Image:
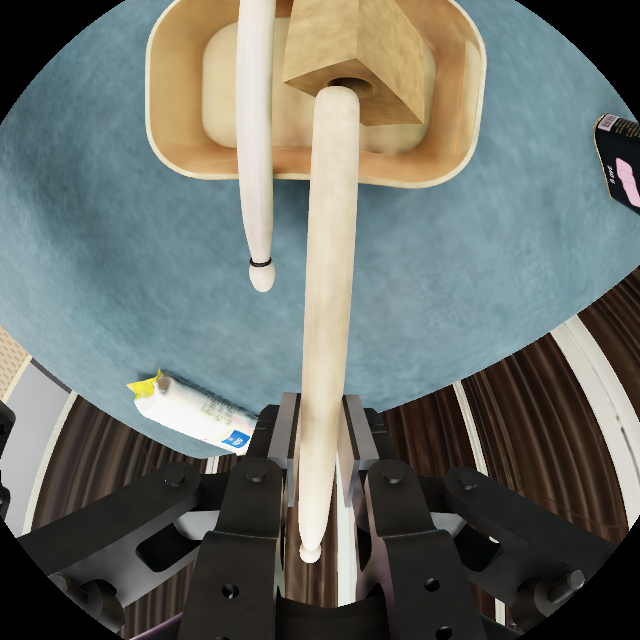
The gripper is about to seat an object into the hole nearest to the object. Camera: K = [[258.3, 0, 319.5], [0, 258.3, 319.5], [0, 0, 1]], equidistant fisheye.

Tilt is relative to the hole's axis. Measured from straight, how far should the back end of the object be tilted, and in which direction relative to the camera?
11°, away from the camera

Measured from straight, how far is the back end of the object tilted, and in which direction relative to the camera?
11°, toward the camera

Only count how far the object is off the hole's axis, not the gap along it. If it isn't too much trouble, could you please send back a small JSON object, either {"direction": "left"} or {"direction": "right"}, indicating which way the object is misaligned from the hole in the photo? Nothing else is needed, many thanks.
{"direction": "left"}

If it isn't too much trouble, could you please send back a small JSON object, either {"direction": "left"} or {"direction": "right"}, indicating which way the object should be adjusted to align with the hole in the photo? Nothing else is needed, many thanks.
{"direction": "right"}

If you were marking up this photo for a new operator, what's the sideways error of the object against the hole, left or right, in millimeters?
Left, 4 mm
